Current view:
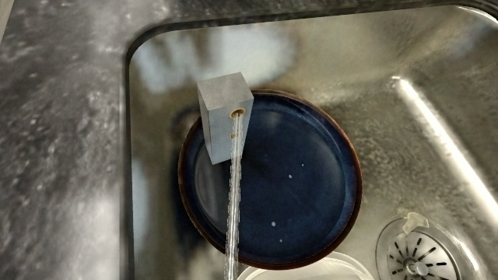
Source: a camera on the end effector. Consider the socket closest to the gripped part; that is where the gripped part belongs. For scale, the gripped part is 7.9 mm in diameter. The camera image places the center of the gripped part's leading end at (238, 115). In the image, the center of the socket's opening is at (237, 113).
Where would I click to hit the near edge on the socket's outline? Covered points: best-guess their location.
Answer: (236, 110)

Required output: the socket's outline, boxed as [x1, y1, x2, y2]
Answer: [230, 109, 244, 117]

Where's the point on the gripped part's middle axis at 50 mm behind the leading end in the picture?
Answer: (235, 172)

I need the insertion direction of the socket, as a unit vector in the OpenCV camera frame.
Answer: [-0.38, -0.84, 0.39]

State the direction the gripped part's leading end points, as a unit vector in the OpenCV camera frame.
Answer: [0.02, -0.90, 0.44]

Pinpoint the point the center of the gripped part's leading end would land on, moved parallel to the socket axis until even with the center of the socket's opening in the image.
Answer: (237, 113)

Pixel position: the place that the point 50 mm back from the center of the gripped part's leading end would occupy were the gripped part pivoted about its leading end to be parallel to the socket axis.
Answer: (262, 168)

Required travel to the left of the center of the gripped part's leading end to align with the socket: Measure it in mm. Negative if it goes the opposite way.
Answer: 0.2

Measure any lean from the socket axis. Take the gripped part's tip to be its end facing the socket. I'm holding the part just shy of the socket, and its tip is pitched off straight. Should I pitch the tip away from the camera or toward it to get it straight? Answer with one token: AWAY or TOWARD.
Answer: TOWARD

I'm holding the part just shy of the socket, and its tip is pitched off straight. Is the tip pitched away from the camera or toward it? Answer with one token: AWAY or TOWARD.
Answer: AWAY

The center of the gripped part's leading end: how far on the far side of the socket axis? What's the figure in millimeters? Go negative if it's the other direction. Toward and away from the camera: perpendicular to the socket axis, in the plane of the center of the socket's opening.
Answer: -0.4
